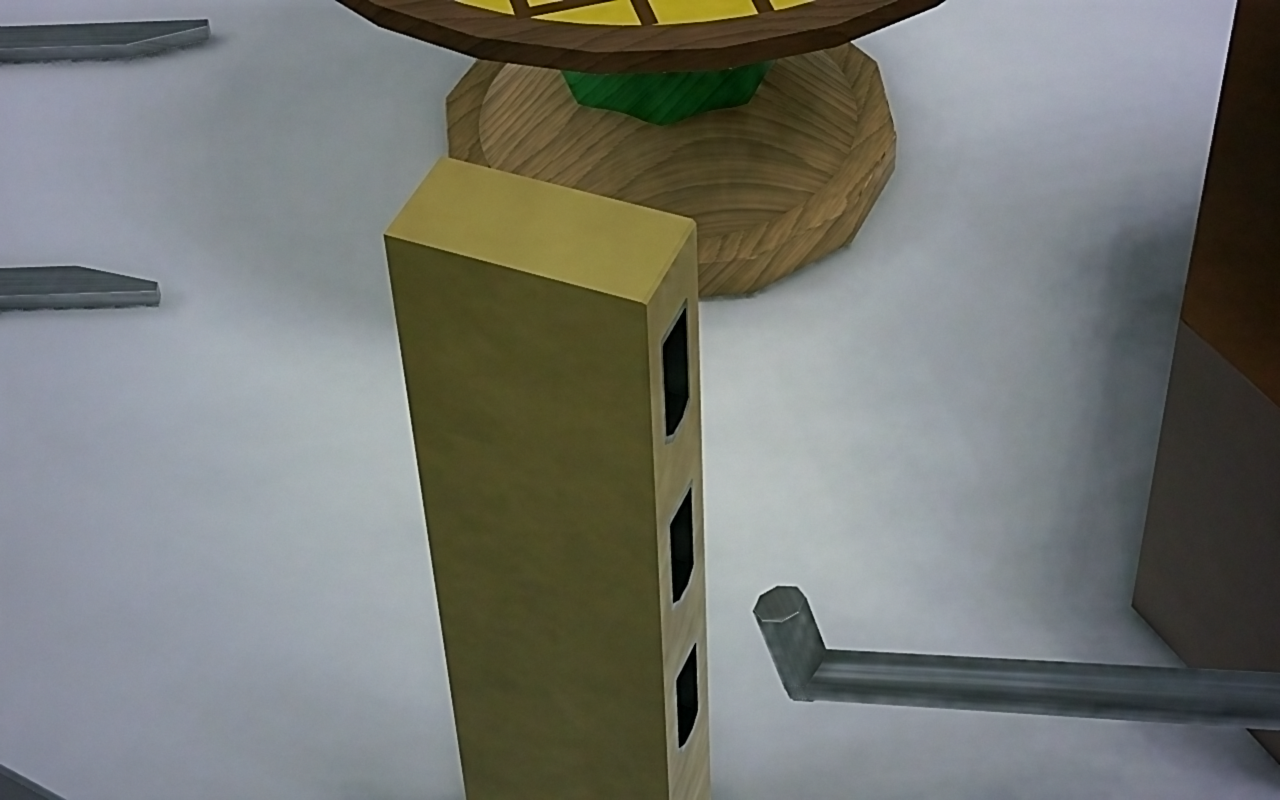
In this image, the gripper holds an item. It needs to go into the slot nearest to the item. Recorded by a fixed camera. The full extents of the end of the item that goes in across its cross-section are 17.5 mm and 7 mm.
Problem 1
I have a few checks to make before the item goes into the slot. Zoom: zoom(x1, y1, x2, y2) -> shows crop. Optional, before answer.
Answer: zoom(440, 80, 1160, 800)
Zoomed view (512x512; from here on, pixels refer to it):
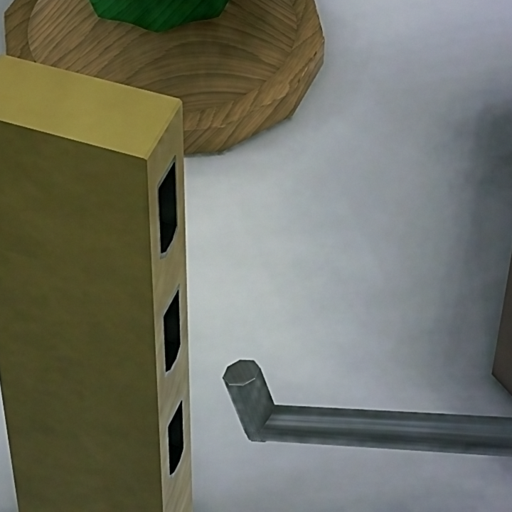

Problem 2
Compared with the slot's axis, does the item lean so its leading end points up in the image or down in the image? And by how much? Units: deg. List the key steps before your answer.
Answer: Leading end at (236, 402)
30 mm back along its center line: (384, 410)
If it were straight, that would be at (386, 447)
The difference has a component of 35.5 px up in the image
At about 5.37 px/mm, that's 35.5 / 5.37 = 6.6 mm
Its back end leans asin(6.6 / 30) = 13° that way, so its leading end points down in the image
Final answer: 13° down

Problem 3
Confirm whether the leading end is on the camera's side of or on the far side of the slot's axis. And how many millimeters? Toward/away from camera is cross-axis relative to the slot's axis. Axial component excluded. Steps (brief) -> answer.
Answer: Leading end at (236, 402), slot at (172, 333)
Gap along the axis ≈ 15.7 mm
Pushed straight in, it lands at (162, 379)
Its miss has a component of 3.2 px away from the camera
Scale that way ≈ 1.36 px/mm
Offset = 3.2 / 1.36 = 2.4 mm
Final answer: 2.4 mm to the far side

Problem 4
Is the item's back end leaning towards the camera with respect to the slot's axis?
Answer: yes

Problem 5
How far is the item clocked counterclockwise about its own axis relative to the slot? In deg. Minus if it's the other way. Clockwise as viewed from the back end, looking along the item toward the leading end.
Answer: 0

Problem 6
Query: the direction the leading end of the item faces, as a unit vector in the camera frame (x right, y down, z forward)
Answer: [-0.88, 0.00, 0.47]

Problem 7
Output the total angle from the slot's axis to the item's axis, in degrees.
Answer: 18
